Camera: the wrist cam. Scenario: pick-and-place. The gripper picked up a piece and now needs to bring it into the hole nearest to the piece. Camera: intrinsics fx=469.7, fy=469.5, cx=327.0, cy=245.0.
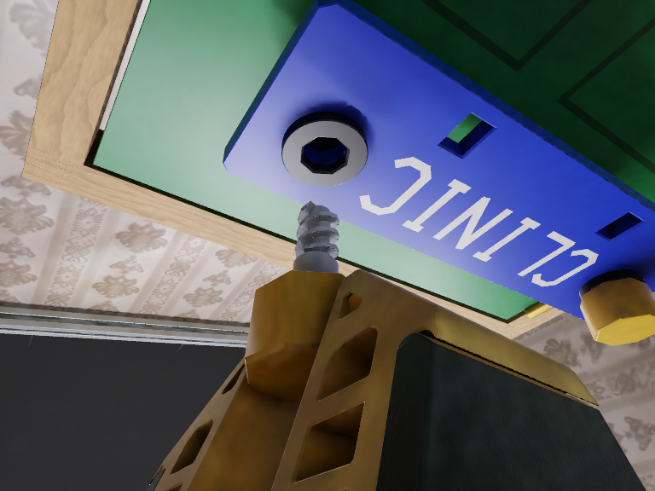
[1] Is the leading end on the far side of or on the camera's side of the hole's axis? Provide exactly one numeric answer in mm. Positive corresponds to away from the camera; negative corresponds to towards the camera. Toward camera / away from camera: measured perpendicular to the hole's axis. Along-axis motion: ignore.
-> 1.7

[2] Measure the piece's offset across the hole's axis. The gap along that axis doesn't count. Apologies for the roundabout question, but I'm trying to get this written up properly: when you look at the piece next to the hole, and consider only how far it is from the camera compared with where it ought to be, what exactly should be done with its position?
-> Move it closer to the camera

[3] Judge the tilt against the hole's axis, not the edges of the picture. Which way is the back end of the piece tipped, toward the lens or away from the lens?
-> Toward the lens

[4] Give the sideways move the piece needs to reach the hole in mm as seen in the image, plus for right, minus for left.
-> +2.2 mm

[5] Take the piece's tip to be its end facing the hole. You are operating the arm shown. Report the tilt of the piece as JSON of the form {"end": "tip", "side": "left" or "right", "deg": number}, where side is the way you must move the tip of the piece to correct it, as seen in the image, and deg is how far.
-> {"end": "tip", "side": "left", "deg": 3.7}

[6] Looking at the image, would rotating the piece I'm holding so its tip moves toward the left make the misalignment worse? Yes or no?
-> No

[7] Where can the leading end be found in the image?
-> (319, 213)

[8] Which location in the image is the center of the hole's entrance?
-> (325, 156)

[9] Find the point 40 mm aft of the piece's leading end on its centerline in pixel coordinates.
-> (310, 354)

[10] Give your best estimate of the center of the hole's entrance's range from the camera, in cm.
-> 13.2 cm

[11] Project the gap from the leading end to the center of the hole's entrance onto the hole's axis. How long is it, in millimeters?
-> 19.6 mm

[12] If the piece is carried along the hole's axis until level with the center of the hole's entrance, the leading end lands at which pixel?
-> (317, 161)
